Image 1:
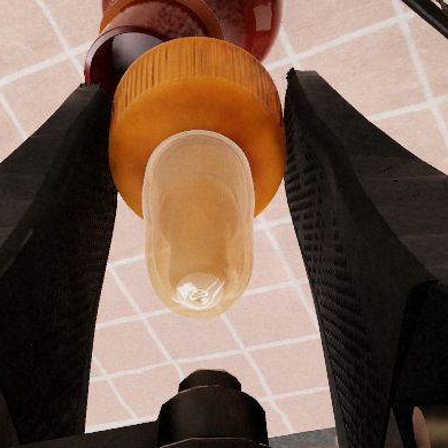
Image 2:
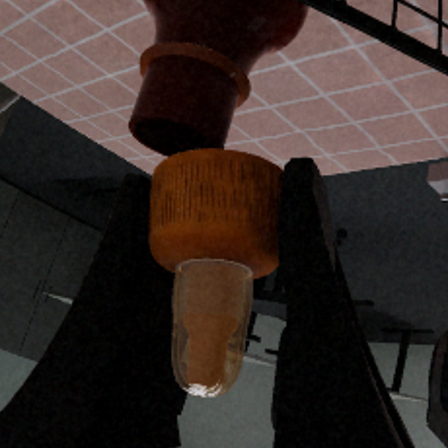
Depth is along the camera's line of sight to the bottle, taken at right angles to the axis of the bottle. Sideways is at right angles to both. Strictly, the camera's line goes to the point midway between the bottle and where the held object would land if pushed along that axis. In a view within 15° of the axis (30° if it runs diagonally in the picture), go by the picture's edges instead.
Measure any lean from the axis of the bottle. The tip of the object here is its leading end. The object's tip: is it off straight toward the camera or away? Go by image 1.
Away, by 8.0°.
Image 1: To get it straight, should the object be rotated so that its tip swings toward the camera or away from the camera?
Toward the camera
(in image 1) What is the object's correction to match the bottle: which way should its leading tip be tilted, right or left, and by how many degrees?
Right, 9.0 degrees
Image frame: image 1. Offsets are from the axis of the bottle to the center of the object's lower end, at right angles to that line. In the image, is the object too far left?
No
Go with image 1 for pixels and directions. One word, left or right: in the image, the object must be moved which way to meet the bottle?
left
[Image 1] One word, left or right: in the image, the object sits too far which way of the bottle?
right
